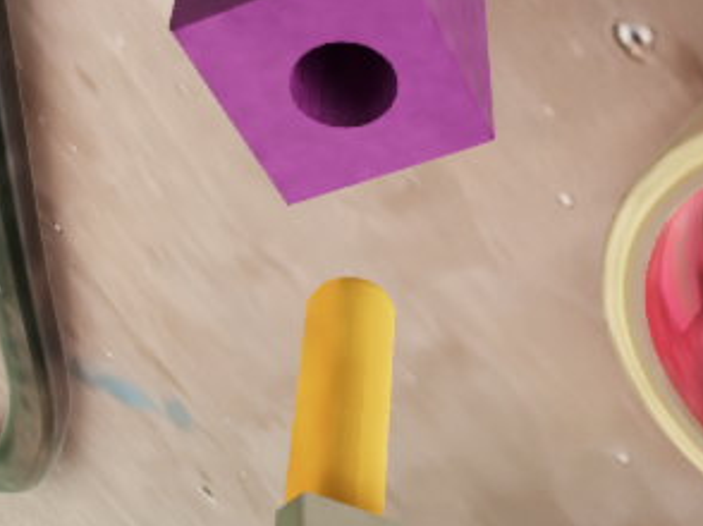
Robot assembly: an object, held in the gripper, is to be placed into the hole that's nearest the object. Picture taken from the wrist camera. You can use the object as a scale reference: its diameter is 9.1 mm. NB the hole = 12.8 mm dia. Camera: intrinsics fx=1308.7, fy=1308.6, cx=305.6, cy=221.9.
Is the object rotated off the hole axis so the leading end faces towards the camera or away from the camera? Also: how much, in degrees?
towards, 5°

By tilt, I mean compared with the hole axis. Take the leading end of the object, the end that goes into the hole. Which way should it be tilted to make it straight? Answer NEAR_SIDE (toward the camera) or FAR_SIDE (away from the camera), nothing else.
FAR_SIDE

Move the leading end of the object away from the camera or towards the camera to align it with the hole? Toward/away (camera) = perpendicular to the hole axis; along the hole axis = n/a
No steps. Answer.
towards

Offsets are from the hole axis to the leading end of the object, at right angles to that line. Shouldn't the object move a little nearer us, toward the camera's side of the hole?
Yes

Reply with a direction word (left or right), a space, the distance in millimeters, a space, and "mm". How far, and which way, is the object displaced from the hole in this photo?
right 2.0 mm

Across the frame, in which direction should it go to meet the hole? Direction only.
left
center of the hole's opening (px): (343, 86)
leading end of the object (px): (351, 289)
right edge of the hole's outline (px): (398, 88)
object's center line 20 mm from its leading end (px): (337, 459)
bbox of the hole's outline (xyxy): [288, 41, 398, 128]
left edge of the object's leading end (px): (313, 287)
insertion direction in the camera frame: [0.05, -0.70, 0.71]
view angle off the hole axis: 38°
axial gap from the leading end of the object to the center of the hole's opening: 29.7 mm
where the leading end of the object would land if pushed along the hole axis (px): (359, 106)
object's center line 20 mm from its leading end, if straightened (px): (345, 449)
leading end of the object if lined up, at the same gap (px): (333, 268)
